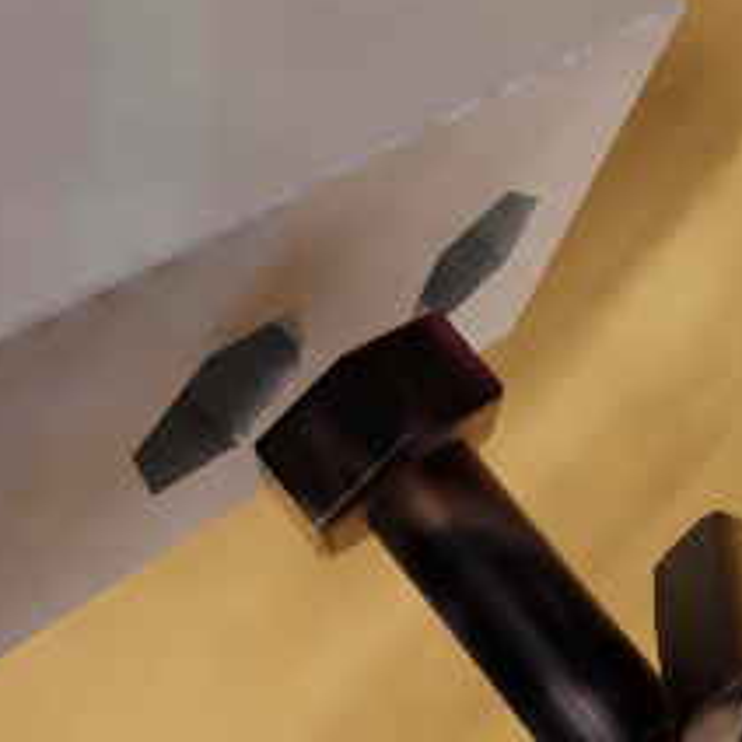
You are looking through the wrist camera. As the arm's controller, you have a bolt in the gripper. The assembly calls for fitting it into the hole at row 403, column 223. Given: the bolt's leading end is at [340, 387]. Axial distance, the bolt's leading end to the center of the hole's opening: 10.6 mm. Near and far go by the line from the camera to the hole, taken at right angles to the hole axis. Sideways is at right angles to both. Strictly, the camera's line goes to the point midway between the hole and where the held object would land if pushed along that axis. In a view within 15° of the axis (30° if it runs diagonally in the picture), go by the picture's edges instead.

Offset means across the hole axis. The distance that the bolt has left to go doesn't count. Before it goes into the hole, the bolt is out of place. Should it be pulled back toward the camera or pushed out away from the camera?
Pushed out
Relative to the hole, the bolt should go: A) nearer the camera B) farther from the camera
B
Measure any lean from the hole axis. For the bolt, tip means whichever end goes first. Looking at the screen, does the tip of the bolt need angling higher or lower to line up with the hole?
Lower
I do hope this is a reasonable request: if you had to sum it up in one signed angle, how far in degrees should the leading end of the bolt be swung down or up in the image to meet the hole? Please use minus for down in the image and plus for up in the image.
-6.8°
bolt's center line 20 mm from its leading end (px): [487, 569]
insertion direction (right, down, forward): [-0.69, -0.61, 0.39]
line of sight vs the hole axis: 70.1°
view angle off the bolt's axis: 75.8°
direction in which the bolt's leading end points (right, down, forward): [-0.62, -0.71, 0.35]
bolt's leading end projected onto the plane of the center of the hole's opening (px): [259, 308]
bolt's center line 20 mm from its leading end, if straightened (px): [506, 548]
